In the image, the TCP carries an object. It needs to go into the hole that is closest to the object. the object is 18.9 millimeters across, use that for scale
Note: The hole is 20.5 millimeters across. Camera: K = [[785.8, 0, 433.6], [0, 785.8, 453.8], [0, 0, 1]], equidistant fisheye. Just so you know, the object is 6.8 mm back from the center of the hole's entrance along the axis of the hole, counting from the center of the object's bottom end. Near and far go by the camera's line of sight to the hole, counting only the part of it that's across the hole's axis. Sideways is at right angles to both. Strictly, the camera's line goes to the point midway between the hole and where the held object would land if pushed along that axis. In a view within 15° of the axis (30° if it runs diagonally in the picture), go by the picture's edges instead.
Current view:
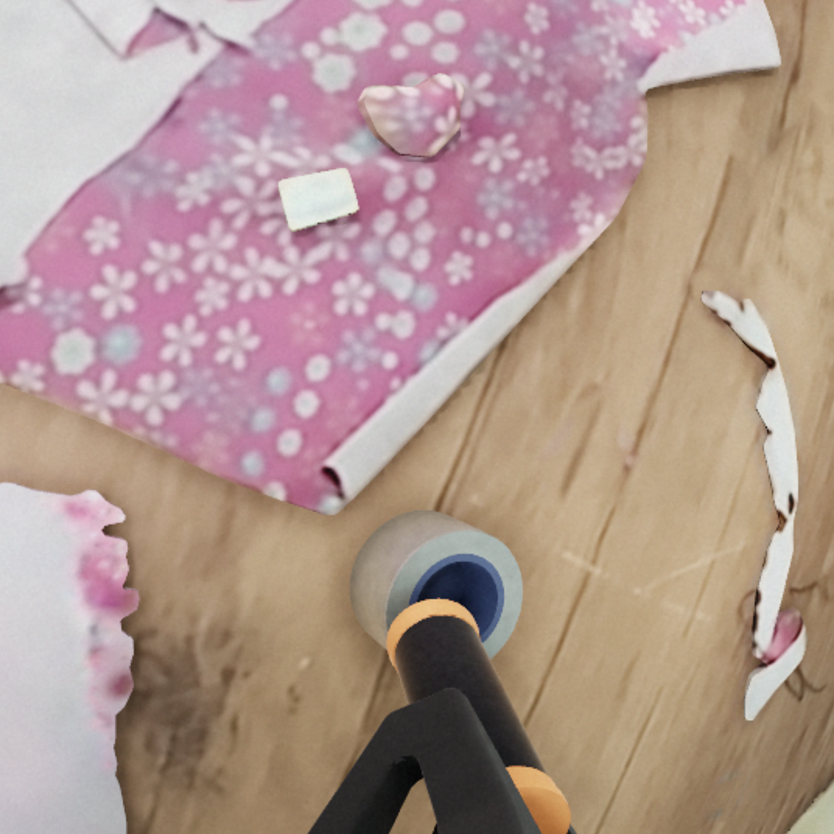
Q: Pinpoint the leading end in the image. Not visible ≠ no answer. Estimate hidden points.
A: (431, 637)

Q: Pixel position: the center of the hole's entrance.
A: (457, 606)

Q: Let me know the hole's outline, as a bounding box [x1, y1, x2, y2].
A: [415, 561, 497, 650]

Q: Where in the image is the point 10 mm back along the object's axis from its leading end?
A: (442, 664)

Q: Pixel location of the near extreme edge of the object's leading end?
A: (398, 613)

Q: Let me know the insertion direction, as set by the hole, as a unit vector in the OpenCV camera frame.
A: [-0.46, -0.15, 0.88]

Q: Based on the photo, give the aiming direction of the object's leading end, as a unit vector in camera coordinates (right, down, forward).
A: [-0.21, -0.32, 0.92]

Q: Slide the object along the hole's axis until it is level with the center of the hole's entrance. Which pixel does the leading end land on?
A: (417, 626)

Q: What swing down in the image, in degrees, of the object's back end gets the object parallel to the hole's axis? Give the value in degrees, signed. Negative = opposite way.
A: -17

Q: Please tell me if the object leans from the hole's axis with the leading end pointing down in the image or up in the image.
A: up

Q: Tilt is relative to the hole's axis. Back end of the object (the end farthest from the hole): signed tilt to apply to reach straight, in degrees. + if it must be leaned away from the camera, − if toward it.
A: 5°

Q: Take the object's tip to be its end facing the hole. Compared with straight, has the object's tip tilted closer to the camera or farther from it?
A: Farther from the camera.

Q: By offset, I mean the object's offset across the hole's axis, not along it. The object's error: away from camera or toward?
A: Toward the camera.

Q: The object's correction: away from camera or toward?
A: Away from the camera.
